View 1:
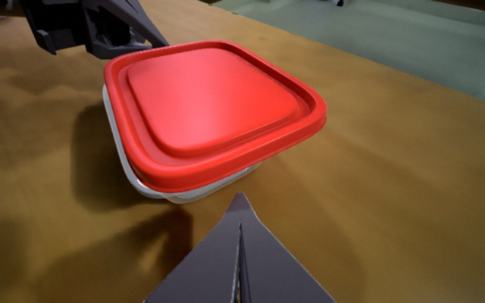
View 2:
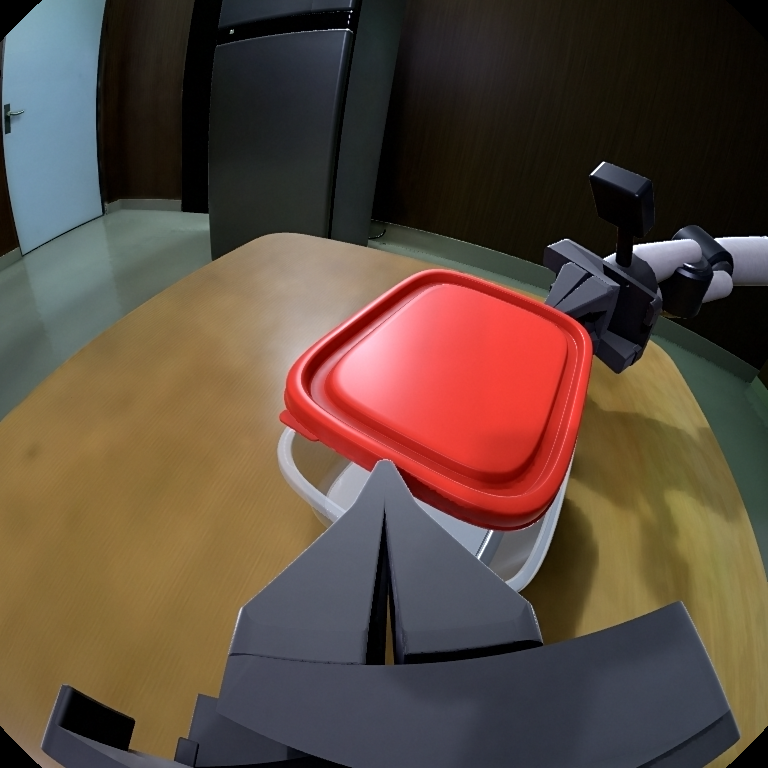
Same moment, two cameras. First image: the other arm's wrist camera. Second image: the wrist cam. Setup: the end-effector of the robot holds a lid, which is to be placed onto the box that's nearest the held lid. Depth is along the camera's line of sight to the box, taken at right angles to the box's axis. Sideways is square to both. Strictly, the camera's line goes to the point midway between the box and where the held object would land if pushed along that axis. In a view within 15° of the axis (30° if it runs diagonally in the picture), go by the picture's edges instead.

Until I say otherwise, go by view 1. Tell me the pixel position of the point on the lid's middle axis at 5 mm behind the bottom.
(203, 84)

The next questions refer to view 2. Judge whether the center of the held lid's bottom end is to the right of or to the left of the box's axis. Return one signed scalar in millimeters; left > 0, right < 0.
8

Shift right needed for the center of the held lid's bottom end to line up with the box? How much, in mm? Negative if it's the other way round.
8

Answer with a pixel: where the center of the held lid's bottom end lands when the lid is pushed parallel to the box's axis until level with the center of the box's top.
(455, 389)

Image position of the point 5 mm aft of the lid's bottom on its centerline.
(467, 354)

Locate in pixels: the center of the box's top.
(461, 417)

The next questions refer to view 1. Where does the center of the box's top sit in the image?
(186, 101)

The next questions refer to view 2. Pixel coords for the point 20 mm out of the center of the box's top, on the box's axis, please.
(474, 385)

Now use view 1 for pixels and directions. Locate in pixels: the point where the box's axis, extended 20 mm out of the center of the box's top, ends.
(181, 79)

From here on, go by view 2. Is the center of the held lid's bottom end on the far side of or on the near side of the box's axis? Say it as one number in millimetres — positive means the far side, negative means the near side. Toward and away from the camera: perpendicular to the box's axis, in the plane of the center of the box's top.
19

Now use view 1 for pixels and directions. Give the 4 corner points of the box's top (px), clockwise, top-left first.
(95, 77), (210, 48), (301, 131), (134, 213)

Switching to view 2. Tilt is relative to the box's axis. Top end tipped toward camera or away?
toward

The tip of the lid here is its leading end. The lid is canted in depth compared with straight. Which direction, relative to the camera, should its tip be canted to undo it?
Toward the camera

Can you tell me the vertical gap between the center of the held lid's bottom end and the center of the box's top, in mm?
17 mm

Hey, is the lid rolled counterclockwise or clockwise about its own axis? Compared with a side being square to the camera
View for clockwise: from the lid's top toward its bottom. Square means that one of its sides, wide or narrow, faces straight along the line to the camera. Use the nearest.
Clockwise

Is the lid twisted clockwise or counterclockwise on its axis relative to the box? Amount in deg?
Clockwise, 0.2°

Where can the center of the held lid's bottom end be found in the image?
(465, 362)

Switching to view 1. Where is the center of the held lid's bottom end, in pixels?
(203, 90)

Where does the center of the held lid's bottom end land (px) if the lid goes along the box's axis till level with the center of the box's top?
(206, 108)

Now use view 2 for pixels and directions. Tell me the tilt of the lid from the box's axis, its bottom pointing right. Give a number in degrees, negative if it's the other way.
3.7

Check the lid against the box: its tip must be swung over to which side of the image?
Left

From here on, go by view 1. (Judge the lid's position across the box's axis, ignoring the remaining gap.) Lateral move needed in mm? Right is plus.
-15 mm

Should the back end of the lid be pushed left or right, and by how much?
Left, 1.6°

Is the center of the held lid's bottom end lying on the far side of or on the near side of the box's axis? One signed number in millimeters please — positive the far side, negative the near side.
-14
